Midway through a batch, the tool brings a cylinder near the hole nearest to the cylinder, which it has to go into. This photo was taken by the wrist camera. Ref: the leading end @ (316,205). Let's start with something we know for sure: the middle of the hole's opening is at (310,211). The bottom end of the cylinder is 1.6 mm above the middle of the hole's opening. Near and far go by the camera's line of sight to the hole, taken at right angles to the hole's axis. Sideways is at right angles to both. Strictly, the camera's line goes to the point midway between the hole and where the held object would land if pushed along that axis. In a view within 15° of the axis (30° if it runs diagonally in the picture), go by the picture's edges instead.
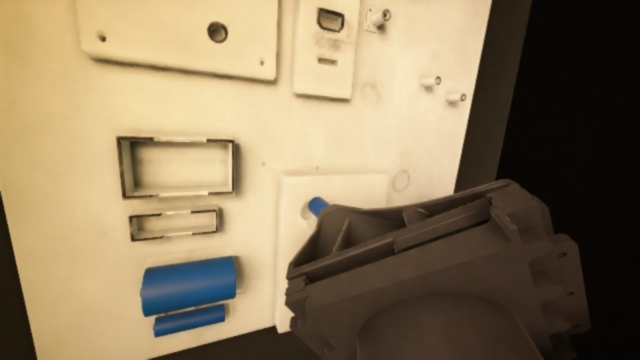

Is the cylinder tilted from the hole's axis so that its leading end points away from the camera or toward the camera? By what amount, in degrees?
Away, 1°
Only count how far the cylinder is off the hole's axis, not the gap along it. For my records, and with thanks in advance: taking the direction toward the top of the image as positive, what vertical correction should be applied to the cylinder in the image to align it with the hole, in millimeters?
-8 mm
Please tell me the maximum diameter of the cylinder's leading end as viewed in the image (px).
18 px
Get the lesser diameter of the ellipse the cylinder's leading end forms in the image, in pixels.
16 px
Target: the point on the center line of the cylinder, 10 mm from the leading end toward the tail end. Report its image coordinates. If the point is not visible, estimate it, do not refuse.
(321,209)
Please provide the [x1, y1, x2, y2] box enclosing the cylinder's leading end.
[308, 196, 324, 213]
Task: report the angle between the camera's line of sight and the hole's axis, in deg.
31°
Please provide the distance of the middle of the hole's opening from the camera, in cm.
22.4 cm
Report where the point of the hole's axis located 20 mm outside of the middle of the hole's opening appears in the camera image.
(319,220)
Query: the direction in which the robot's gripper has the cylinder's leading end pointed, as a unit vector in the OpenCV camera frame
[-0.39, -0.23, 0.89]
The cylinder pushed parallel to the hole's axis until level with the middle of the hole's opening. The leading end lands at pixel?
(315,204)
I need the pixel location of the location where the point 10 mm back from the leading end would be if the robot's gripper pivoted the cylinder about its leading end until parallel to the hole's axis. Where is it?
(321,209)
